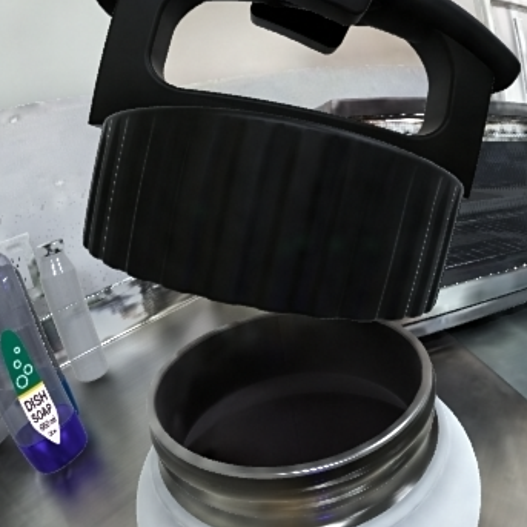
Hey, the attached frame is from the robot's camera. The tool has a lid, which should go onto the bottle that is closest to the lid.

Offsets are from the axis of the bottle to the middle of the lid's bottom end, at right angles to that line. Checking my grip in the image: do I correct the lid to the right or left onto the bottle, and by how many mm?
Right, 0.9 mm
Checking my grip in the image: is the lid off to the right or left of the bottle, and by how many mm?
Left, 0.9 mm
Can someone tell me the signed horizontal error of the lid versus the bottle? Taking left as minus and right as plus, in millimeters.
-0.9 mm
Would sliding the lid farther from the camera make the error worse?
Yes
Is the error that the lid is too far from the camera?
Yes
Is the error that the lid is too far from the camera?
Yes
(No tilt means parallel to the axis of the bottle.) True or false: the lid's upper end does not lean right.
false
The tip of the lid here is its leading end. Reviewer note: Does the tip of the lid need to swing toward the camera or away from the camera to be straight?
The tip needs to swing 4° away from the camera.
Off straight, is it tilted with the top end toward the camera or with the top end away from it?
Top away
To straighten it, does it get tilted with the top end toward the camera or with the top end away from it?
Top toward
